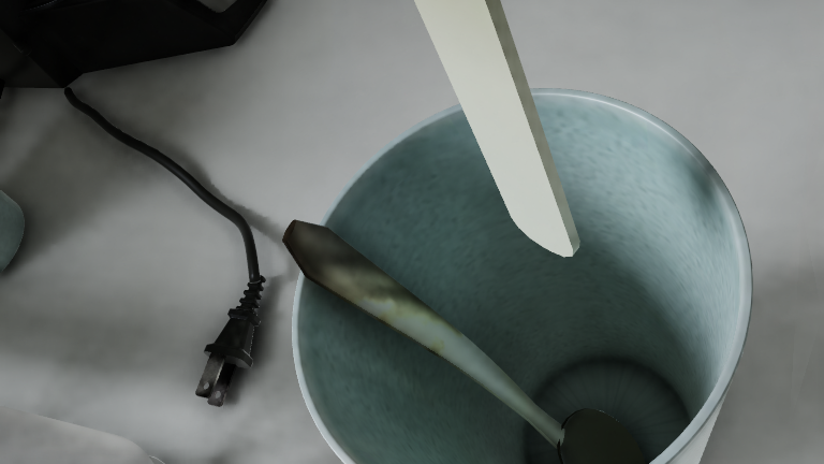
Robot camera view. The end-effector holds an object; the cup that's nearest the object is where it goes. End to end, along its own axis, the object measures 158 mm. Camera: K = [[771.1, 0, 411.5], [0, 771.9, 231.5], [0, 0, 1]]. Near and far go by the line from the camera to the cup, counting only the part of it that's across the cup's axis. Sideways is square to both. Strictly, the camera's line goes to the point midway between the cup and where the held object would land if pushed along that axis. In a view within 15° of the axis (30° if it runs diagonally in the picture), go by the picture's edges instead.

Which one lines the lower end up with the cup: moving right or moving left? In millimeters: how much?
left, 11.8 mm
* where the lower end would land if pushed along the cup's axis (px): (553, 250)
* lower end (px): (551, 245)

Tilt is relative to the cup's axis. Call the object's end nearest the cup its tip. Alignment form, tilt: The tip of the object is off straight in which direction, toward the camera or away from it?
The tip is off straight by 3.0° toward the camera.

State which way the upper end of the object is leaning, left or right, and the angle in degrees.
Right, 2.9 degrees

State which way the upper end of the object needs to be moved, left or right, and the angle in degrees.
Left, 2.9 degrees
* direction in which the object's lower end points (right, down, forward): [0.34, 0.52, 0.79]
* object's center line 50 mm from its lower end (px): (478, 59)
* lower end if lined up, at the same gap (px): (494, 274)
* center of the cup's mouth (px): (497, 279)
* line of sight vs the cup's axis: 29.2°
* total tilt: 4.1°
